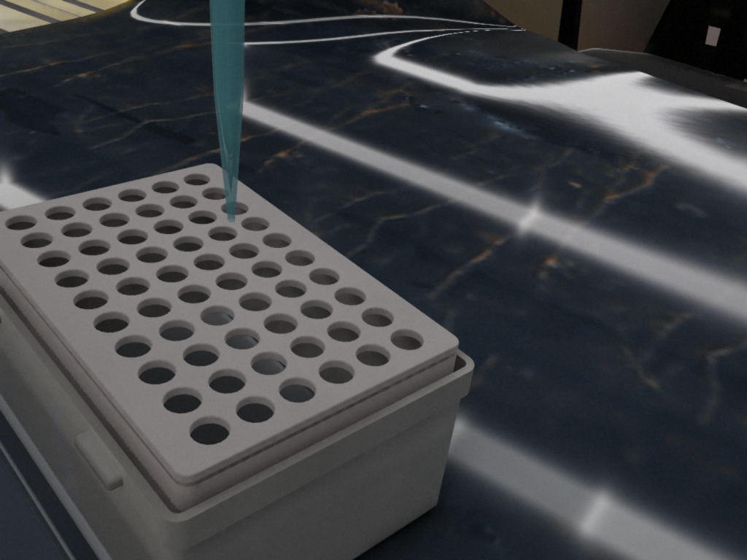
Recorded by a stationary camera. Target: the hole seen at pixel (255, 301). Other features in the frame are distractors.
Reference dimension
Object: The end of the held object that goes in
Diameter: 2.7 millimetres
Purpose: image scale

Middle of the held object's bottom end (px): (231, 220)
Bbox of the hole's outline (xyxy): [239, 292, 271, 310]
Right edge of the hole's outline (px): (271, 301)
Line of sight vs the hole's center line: 55 degrees
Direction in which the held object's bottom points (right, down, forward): [-0.09, 0.81, 0.58]
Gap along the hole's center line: 19.7 mm
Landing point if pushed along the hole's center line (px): (230, 290)
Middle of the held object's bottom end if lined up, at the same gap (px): (257, 230)
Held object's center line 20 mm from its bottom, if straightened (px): (232, 140)
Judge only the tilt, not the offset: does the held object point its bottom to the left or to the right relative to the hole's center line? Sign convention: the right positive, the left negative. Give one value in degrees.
1
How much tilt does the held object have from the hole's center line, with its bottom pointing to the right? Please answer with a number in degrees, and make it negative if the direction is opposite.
1
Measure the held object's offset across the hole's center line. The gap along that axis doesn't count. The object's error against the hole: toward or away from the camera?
Away
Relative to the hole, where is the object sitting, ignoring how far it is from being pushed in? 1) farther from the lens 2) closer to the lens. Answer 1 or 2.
1
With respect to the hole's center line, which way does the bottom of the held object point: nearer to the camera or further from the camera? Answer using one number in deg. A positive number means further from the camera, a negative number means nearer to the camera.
2
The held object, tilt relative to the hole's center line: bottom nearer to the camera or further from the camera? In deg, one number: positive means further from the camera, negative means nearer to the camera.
2
